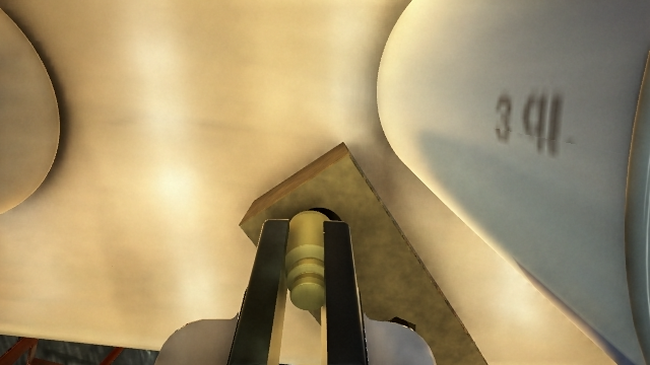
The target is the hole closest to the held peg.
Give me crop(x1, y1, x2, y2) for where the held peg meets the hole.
crop(230, 140, 420, 330)
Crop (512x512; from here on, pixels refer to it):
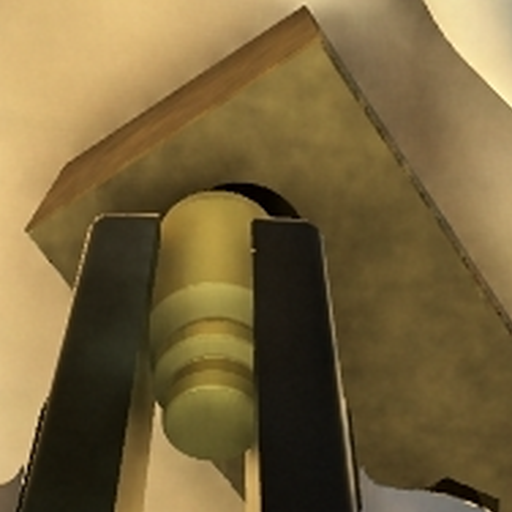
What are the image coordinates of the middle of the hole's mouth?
(240, 248)
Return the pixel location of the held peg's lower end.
(218, 240)
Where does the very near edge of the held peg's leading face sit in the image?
(220, 186)
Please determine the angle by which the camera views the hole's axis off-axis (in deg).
25 deg
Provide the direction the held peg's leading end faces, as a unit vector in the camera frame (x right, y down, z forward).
[-0.01, -0.45, 0.89]
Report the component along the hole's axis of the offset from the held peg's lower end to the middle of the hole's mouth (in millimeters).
3.1 mm
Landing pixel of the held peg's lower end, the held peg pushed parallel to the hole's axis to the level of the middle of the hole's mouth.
(218, 228)
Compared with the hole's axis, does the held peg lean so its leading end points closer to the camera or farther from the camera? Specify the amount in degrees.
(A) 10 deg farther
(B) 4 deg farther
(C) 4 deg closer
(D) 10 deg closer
D
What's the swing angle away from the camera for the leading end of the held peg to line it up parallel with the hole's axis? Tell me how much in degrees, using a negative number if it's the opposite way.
10
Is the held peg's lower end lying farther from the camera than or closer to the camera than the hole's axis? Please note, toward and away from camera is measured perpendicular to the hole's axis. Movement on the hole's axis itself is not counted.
Closer
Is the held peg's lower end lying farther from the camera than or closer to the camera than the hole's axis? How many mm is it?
Closer, 2.2 mm
